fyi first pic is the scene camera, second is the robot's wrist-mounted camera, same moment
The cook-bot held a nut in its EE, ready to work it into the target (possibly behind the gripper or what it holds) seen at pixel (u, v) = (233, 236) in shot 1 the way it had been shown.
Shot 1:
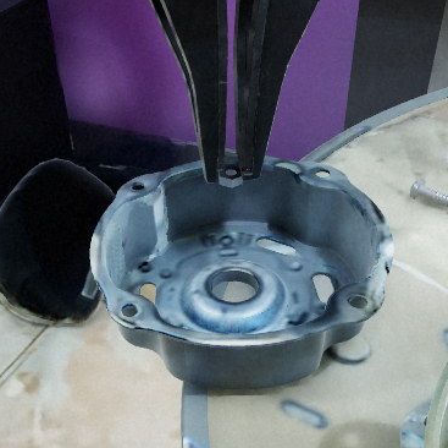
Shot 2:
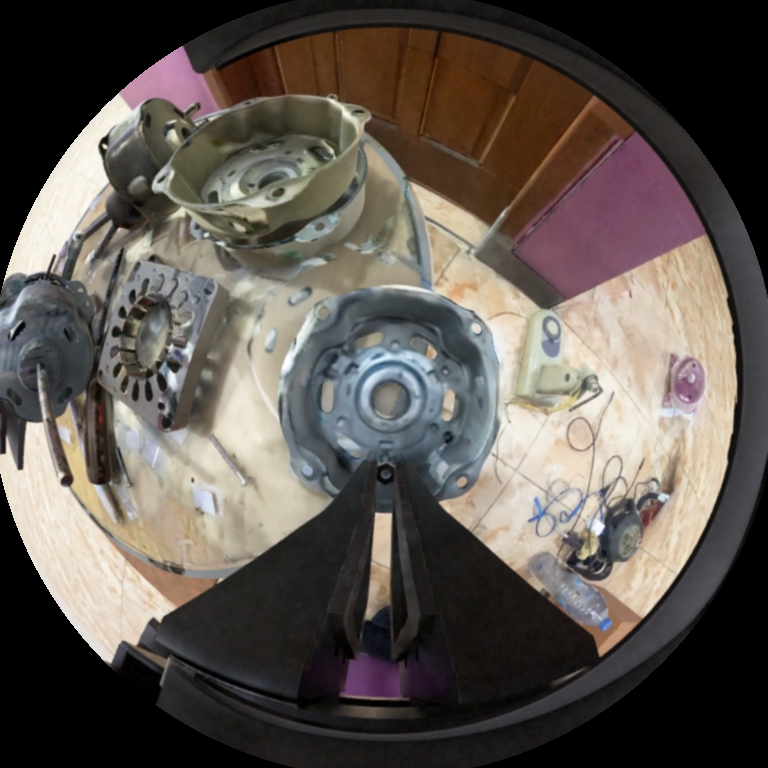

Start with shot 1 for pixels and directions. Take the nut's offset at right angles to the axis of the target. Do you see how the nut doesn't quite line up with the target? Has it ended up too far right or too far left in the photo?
It's ended up too far left.

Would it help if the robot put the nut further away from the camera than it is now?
No
